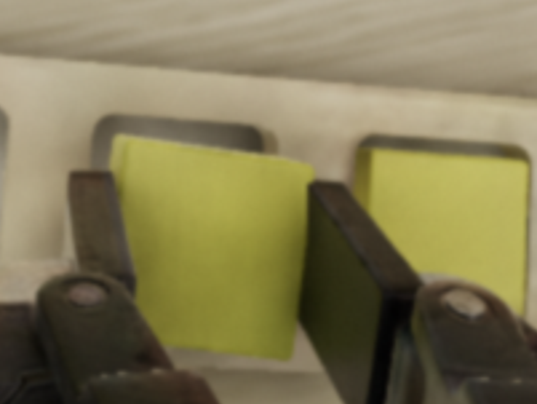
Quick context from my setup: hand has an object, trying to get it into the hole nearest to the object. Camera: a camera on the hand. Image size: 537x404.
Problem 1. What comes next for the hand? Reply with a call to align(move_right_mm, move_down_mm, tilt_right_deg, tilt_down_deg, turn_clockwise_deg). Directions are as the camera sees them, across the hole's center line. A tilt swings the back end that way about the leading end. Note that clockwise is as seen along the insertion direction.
align(1.7, -1.1, 1, 0, -3)
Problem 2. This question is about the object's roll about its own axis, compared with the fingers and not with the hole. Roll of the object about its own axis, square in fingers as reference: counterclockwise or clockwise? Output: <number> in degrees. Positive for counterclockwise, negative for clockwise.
-6
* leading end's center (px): (188, 234)
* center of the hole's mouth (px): (180, 216)
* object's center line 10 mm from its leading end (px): (201, 244)
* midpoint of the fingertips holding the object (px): (198, 227)
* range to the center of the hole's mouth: 19.5 cm
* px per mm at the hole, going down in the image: 5.5
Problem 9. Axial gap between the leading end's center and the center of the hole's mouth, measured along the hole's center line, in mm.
Hard to tell from nearly end-on: probably 6 to 27 mm. A look from the side would settle it.
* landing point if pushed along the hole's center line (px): (171, 223)
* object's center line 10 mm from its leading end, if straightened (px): (202, 243)
